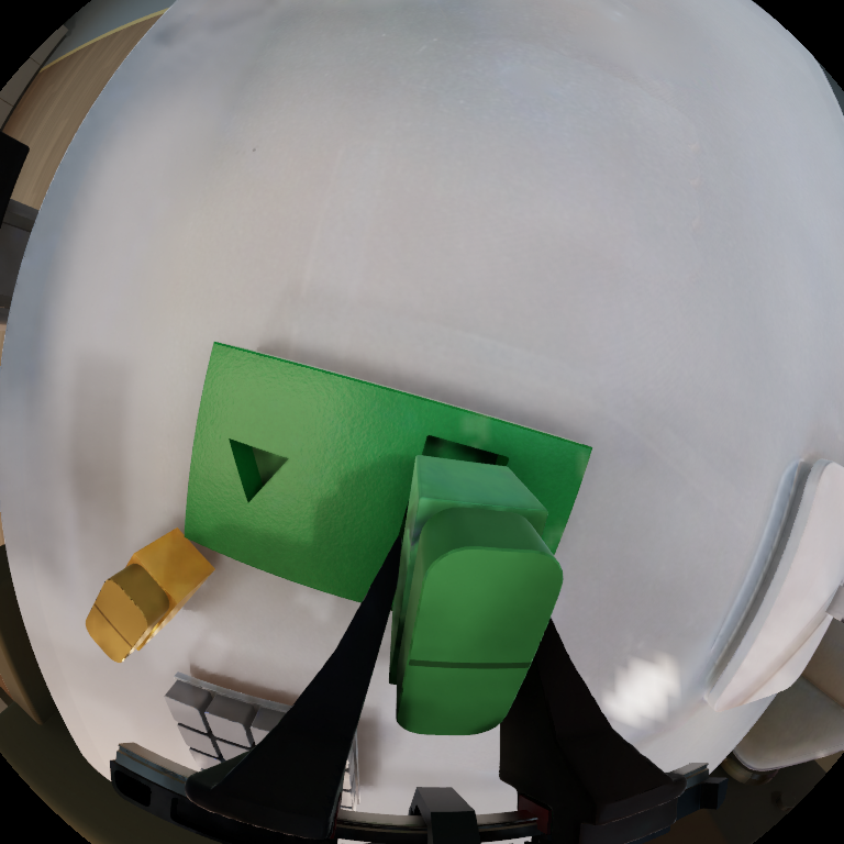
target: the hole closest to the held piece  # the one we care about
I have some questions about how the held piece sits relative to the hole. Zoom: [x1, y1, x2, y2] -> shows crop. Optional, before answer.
[230, 340, 650, 760]
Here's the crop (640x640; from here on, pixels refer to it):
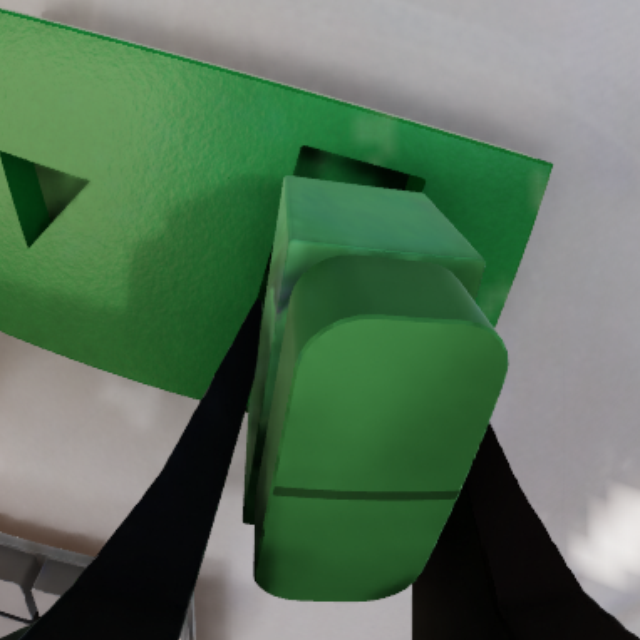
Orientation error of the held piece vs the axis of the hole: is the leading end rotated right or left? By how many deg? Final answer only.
Left, 1.3°
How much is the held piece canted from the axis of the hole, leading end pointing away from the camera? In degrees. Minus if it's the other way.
-4.4
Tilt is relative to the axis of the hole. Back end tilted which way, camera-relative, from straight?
Away from the camera.
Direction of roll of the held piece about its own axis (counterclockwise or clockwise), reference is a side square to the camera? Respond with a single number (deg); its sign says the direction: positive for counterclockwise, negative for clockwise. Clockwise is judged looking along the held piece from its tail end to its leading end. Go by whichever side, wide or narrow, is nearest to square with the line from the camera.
-20.1
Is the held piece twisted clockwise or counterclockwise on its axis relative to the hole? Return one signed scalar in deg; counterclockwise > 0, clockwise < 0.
+7.3
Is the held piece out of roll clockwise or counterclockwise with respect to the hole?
Counterclockwise
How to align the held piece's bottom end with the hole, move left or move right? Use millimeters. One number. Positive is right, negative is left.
+0.4
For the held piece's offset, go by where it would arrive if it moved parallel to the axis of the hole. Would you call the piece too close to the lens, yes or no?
No
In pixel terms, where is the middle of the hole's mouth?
(328, 281)
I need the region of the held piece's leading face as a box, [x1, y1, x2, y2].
[248, 174, 425, 421]
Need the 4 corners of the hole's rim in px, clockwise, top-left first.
(301, 144), (426, 179), (350, 396), (236, 369)
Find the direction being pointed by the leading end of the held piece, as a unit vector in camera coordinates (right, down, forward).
[-0.03, -0.16, 0.99]
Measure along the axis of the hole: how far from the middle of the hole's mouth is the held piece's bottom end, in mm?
14.5 mm
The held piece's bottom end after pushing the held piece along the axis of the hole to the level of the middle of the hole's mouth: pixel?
(327, 289)
